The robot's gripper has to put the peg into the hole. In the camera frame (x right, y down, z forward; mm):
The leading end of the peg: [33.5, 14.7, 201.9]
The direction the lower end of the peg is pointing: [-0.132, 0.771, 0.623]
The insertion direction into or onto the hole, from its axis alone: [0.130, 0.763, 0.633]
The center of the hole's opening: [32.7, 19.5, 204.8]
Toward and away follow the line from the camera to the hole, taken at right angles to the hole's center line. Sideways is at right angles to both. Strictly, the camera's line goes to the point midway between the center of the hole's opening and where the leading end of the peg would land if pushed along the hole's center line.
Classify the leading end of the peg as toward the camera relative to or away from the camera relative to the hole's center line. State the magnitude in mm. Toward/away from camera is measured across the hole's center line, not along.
Away, 1 mm
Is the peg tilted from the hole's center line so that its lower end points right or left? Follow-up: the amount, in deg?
Left, 15°
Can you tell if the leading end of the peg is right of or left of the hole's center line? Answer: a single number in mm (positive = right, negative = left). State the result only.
2
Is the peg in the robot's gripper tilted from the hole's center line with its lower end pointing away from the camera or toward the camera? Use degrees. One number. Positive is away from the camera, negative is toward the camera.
-2
